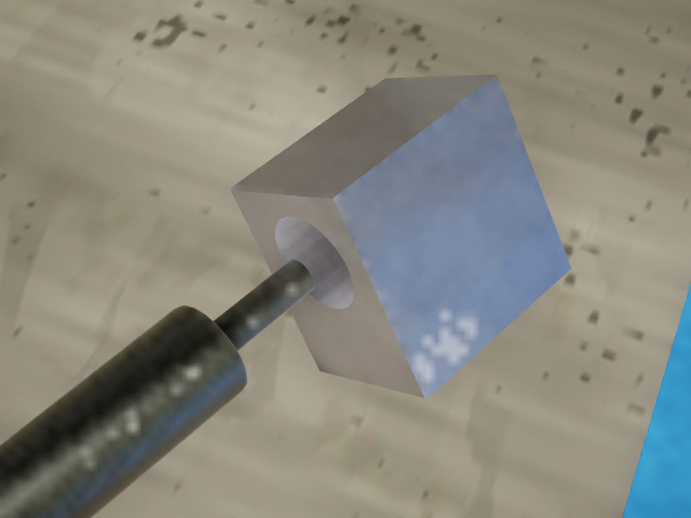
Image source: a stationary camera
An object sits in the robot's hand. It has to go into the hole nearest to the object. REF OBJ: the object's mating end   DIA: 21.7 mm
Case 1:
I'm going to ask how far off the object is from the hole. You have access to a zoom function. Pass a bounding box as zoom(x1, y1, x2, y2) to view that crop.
zoom(70, 128, 460, 518)
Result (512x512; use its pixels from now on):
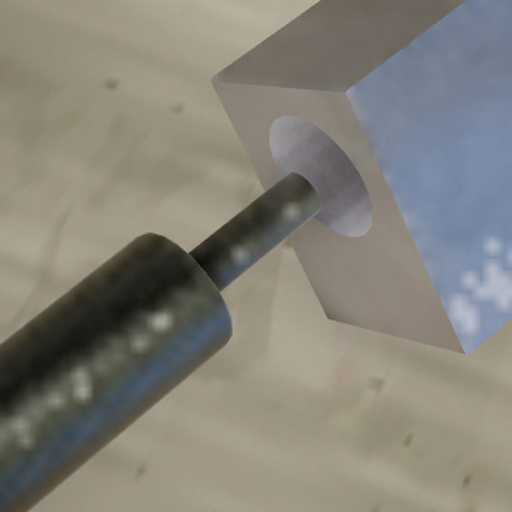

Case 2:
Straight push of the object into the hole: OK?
No. Swing the object's back end 4° nearer to the camera, pivoting on its leading end. Then push it straight in.

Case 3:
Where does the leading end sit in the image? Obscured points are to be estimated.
[305, 191]

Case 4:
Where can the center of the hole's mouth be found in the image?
[320, 177]

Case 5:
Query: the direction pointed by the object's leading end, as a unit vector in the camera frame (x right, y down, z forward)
[0.70, -0.57, 0.42]

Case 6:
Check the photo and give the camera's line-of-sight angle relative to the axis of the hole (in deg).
63

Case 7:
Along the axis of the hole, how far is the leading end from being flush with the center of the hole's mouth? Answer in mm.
3.7 mm

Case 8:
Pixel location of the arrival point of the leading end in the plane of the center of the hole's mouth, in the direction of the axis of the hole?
[320, 178]

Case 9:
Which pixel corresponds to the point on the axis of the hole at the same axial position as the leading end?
[304, 189]

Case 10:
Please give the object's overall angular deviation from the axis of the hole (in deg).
4
